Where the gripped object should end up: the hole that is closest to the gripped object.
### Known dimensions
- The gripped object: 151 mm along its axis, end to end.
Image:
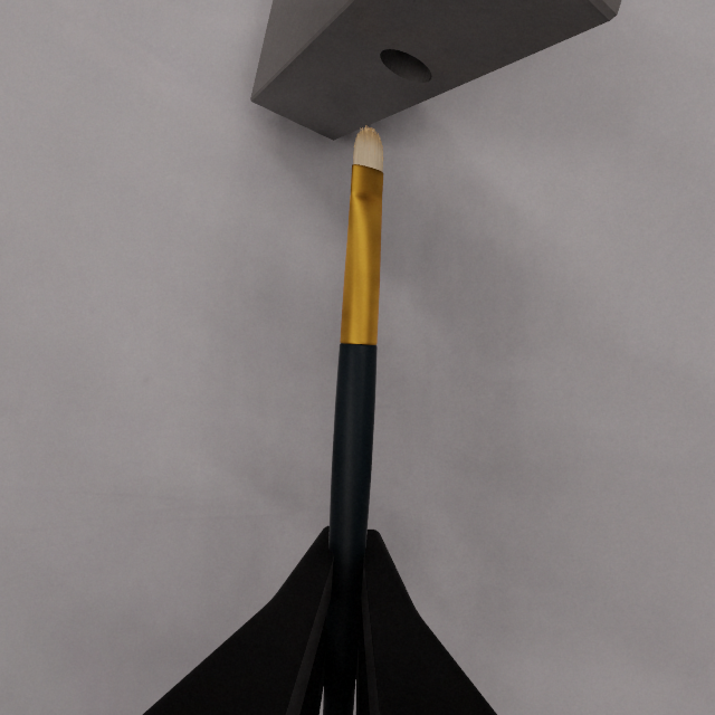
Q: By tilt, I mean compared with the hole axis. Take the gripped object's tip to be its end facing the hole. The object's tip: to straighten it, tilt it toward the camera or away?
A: Toward, by 5°.
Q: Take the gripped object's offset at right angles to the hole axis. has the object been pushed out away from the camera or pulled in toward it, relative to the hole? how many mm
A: pulled in toward the camera, 1.7 mm
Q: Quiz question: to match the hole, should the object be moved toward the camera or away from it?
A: Away from it
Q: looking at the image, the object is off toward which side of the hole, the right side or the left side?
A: the left side
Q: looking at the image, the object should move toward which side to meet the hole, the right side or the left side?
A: the right side
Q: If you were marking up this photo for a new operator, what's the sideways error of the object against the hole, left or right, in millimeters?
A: Left, 3.7 mm
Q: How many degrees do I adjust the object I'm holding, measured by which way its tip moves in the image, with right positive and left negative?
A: 12°
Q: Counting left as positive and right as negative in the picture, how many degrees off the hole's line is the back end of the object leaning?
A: -12°
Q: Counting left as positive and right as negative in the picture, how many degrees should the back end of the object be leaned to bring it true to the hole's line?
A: 12°
